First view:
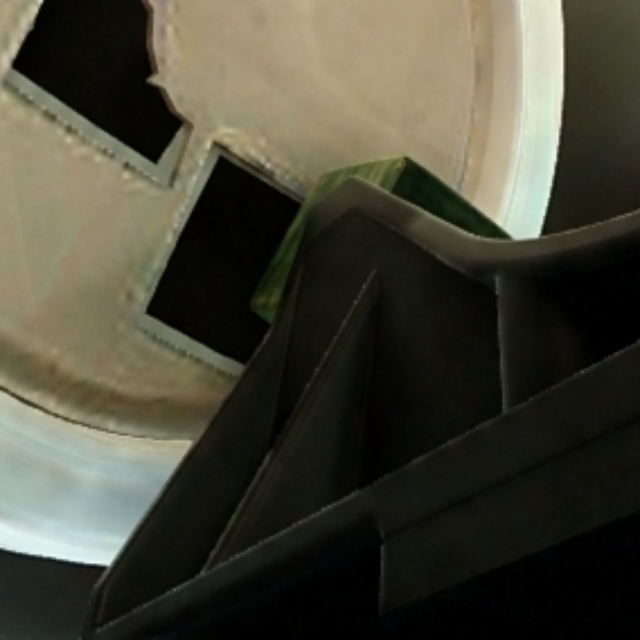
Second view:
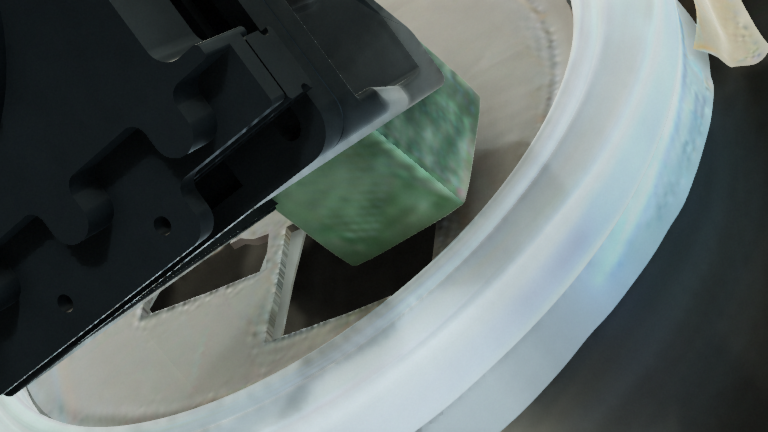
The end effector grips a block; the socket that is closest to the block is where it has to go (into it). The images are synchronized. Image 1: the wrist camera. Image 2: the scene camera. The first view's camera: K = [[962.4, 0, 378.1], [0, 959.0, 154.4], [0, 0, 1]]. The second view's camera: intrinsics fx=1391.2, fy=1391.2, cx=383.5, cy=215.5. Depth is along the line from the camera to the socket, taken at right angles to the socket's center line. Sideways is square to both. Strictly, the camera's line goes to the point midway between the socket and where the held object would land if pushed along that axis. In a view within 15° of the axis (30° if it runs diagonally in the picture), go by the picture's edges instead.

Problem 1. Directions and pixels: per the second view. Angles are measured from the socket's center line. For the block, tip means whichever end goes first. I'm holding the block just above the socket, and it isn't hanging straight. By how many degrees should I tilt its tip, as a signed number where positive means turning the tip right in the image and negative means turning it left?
-13°
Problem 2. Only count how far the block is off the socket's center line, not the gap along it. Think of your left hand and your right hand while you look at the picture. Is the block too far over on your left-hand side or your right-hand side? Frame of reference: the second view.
It's too far over on the right-hand side.
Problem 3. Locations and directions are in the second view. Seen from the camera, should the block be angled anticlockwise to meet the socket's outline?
Yes
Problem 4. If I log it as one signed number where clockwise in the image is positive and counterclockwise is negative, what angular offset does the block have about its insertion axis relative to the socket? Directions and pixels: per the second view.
7°
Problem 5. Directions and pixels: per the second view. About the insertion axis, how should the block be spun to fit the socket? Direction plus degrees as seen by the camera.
CCW 7°
